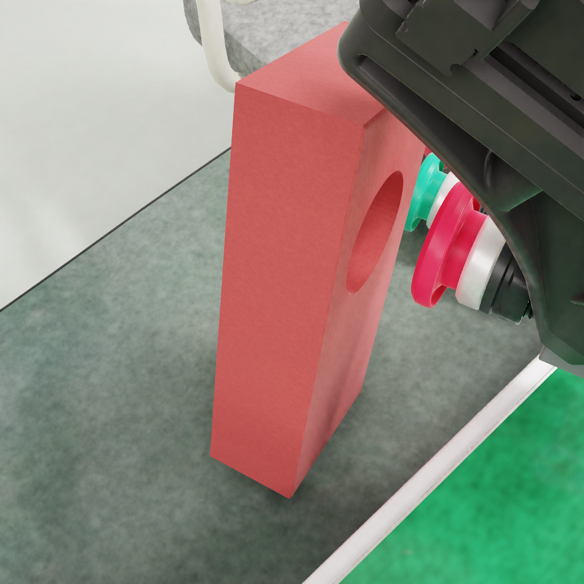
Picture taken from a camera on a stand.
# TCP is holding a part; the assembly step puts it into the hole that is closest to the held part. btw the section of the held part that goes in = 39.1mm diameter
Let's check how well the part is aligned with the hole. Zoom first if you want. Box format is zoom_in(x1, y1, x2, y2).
zoom_in(264, 10, 584, 330)
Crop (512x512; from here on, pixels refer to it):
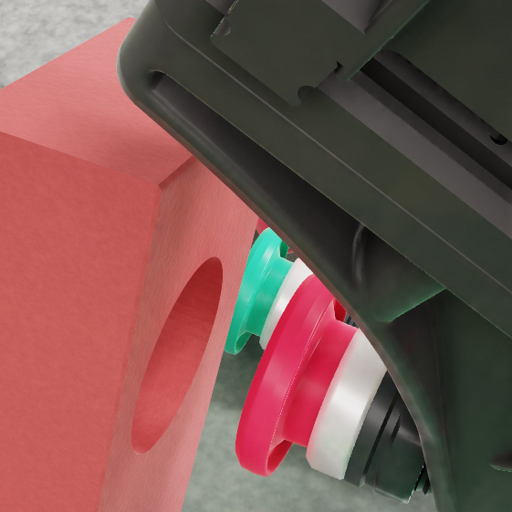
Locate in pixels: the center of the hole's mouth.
(178, 357)
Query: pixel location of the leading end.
(268, 363)
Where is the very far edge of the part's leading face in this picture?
(281, 370)
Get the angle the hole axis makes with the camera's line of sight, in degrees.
77 degrees
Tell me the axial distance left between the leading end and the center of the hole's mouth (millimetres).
17 mm
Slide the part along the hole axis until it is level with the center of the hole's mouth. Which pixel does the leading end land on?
(184, 331)
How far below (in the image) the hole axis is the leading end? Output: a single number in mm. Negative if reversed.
-5
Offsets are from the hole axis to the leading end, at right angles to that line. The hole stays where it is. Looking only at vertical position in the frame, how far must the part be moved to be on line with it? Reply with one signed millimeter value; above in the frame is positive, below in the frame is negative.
-5 mm
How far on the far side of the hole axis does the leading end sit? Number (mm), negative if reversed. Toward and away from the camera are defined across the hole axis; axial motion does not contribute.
-3
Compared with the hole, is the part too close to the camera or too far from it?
Too close
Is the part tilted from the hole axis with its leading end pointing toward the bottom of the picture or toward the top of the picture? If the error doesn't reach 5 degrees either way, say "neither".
neither
